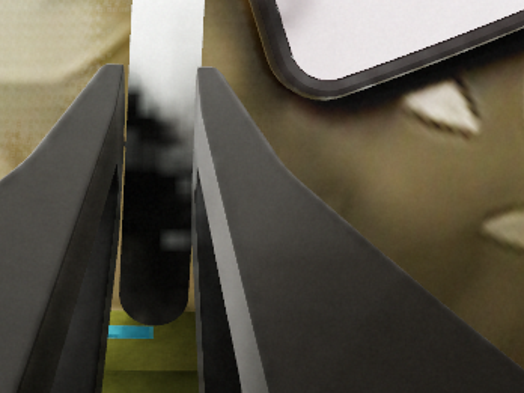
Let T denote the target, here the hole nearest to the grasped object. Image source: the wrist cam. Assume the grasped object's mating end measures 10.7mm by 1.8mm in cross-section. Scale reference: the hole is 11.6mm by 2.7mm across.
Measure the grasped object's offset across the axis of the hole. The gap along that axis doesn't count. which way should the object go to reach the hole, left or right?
left

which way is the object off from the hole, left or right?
right

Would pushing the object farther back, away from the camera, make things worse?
No

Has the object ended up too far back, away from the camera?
No

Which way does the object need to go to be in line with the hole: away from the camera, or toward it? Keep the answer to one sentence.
It needs to go away from the camera.

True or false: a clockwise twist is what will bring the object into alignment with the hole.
False

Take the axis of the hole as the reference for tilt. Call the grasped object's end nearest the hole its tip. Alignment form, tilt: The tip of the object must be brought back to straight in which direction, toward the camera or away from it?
The tip must be brought back 22.8° away from the camera.

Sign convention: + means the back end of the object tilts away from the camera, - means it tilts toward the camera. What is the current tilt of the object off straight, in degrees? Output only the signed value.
+22.8

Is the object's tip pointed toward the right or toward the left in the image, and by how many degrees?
Toward the left, 2.0°

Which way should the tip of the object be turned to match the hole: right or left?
Right
